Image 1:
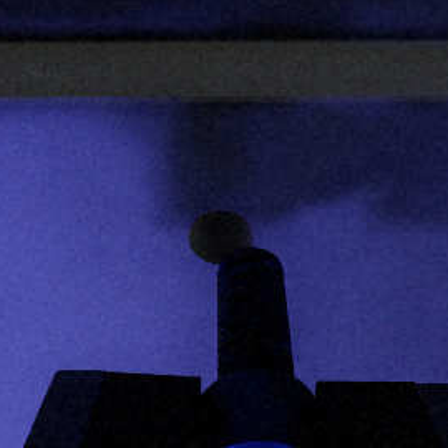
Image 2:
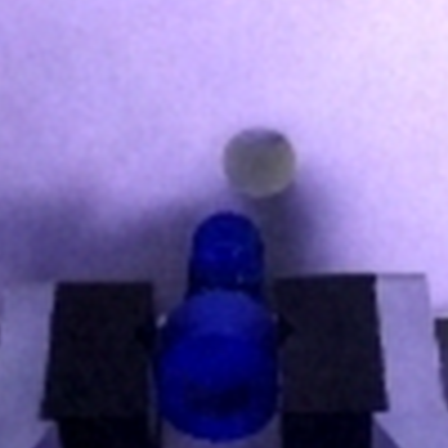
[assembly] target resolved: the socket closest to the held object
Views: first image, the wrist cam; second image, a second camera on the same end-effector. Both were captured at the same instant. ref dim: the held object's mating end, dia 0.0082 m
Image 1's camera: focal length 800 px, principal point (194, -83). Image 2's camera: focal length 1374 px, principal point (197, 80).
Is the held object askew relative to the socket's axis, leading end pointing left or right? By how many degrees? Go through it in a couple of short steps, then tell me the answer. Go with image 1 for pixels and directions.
Leading end at (250, 270)
20 mm back along its center line: (256, 414)
If it were straight, that would be at (260, 414)
The difference has a component of 4.4 px left
At about 9.84 px/mm, that's 4.4 / 9.84 = 0.4 mm
Its tail end leans asin(0.4 / 20) = 1° that way, so its leading end points right
So: Right, 1°
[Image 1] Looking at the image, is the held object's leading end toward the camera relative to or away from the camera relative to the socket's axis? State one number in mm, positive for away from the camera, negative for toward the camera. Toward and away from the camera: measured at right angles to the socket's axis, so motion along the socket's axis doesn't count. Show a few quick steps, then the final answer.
Image 1: leading end at (250, 270), socket at (220, 238)
Image 2: leading end at (228, 243), socket at (259, 162)
Let g be the gap along the axis, d the offset away from image 1's camera, and s the offset to the right in image 1
s ≈ 3.7 mm
In image 1 it looks 3.8 mm out along the axis: 0.64 g + 0.77 d - 0.02 s = 3.8
In image 2 it looks 9.6 mm out along the axis: 0.44 g - 0.89 d + 0.12 s = 9.6
Solving: g = 11.6 mm, d = -4.6 mm
So: -4.6
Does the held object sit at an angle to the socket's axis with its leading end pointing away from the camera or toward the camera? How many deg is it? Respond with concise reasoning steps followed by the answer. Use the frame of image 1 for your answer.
Leading end at (250, 270)
20 mm back along its center line: (256, 414)
If it were straight, that would be at (260, 414)
The difference has a component of 0.3 px away from the camera
At about 7.44 px/mm, that's 0.3 / 7.44 = 0.0 mm
Its tail end leans asin(0.0 / 20) = 0° that way
So: 0°
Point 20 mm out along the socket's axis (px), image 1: (223, 356)
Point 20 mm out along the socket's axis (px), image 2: (254, 243)
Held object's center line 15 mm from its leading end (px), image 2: (223, 313)
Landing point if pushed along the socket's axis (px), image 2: (232, 197)
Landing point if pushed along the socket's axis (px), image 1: (245, 210)
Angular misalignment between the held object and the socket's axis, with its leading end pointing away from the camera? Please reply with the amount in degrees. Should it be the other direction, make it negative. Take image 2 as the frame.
0
